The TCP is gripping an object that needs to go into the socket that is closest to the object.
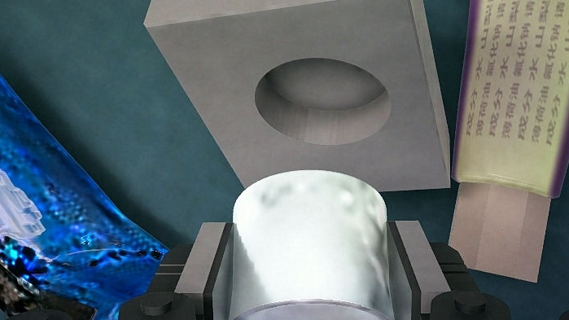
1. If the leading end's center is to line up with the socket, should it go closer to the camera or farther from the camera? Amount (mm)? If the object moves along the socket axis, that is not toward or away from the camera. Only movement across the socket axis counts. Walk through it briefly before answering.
Leading end at (309, 212), socket at (322, 104)
Gap along the axis ≈ 36.5 mm
Pushed straight in, it lands at (323, 90)
Its miss has a component of 14.8 px closer to the camera
Scale that way ≈ 2.45 px/mm
Offset = 14.8 / 2.45 = 6.0 mm
=> 6.0 mm farther
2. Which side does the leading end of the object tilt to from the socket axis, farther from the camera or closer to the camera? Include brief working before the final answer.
Leading end at (309, 212)
20 mm back along its center line: (310, 293)
If it were straight, that would be at (299, 294)
The difference has a component of 1.5 px closer to the camera
At about 1.96 px/mm, that's 1.5 / 1.96 = 0.8 mm
Its rear end leans asin(0.8 / 20) = 2° that way, so its leading end points farther from the camera
=> farther
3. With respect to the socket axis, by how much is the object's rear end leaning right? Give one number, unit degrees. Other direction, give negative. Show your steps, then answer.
Leading end at (309, 212)
20 mm back along its center line: (310, 293)
If it were straight, that would be at (299, 294)
The difference has a component of 10.7 px right
At about 4.77 px/mm, that's 10.7 / 4.77 = 2.2 mm
Its rear end leans asin(2.2 / 20) = 6° that way, so its leading end points left
=> 6
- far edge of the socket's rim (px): (317, 144)
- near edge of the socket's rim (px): (327, 58)
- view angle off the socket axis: 51°
